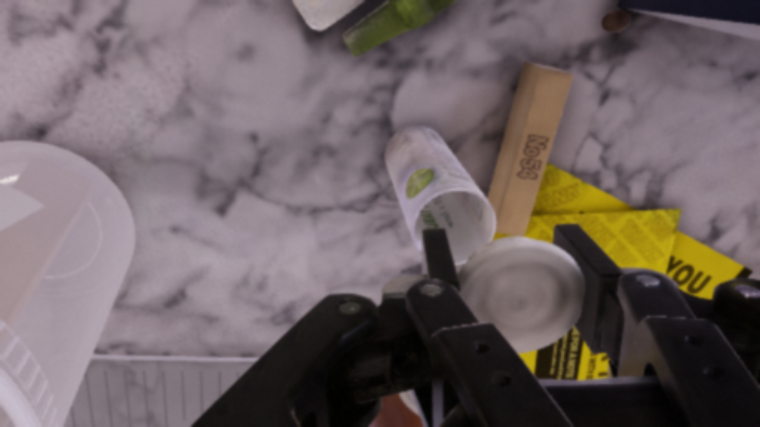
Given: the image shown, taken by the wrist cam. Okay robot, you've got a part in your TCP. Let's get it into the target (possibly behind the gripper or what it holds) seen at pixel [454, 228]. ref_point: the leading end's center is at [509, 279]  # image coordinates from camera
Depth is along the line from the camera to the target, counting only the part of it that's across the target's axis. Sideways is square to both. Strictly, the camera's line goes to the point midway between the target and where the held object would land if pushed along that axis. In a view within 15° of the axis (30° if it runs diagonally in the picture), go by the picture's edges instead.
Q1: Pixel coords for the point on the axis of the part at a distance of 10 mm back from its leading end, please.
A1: [518, 301]
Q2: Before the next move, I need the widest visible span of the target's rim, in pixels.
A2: 81 px
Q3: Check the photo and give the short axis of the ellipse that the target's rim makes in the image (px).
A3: 70 px
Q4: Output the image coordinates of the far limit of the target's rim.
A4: [471, 257]
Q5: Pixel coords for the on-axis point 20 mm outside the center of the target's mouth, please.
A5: [468, 255]
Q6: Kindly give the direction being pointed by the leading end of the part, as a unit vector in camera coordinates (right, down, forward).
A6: [-0.01, -0.45, 0.89]
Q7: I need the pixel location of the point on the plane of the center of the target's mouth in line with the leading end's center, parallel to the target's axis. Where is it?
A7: [471, 217]
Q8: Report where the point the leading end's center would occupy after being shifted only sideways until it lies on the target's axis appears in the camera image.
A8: [487, 292]
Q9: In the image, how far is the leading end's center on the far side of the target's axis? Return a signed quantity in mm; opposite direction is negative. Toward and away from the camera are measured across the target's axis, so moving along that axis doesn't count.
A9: 0
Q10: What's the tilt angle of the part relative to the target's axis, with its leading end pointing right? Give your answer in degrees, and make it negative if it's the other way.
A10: 6.3
